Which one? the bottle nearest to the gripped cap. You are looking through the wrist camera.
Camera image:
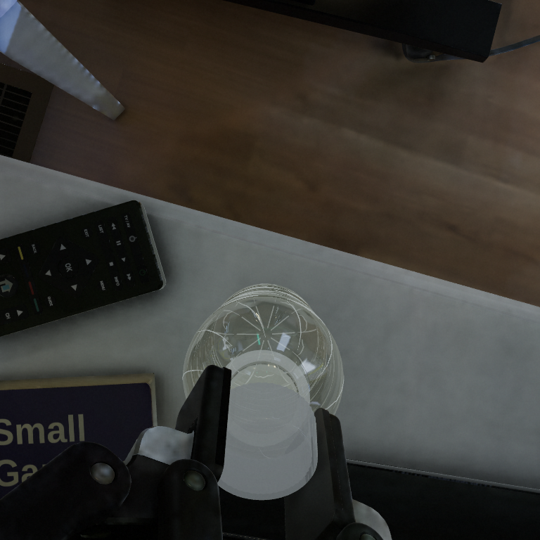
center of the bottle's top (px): (261, 408)
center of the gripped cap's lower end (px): (261, 424)
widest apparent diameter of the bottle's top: 78 px
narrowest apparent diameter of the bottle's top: 76 px
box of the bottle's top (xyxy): [222, 370, 299, 447]
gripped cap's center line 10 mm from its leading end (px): (260, 452)
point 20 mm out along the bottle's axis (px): (260, 426)
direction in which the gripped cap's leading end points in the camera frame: [0.01, -0.48, 0.88]
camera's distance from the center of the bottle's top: 19.6 cm
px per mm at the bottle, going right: 3.2

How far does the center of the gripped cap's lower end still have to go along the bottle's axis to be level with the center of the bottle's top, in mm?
Hard to tell from nearly end-on: roughly 15 to 36 mm. A side view would help.
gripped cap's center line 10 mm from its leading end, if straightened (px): (261, 435)
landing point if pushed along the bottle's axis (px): (262, 402)

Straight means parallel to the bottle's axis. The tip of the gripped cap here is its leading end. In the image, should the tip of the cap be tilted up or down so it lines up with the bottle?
down

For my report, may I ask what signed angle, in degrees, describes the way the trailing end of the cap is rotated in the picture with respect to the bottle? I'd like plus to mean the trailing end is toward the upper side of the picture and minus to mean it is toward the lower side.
-28°

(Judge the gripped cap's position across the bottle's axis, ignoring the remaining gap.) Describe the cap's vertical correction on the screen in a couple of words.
Move it down
